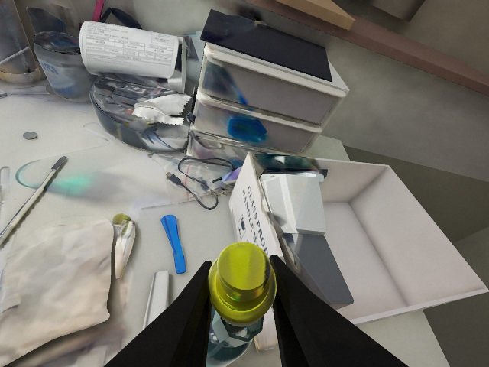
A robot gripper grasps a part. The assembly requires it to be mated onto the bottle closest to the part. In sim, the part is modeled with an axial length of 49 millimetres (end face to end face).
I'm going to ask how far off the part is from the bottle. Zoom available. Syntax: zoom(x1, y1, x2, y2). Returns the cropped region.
zoom(170, 187, 350, 367)
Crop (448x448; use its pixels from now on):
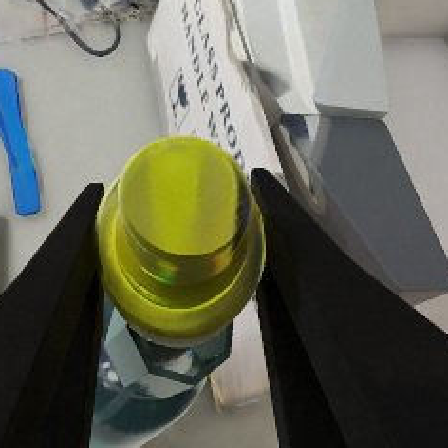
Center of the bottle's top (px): (183, 316)
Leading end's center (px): (176, 260)
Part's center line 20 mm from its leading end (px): (179, 240)
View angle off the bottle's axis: 20 deg
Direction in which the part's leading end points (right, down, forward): [-0.03, 0.56, 0.83]
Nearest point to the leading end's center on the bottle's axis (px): (199, 304)
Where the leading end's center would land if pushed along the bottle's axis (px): (162, 275)
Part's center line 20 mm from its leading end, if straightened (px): (210, 227)

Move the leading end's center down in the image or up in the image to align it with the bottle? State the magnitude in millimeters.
Down, 7.3 mm

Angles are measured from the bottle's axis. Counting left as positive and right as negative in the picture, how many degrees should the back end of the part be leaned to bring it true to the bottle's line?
-15°

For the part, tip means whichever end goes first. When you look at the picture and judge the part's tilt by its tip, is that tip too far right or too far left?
The tip is too far right.

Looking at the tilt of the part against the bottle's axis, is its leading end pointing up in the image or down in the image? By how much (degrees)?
Up, 7 deg

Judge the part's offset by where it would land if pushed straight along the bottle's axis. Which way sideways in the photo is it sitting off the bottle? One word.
left

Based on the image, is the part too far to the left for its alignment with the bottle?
Yes
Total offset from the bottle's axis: 8.7 mm
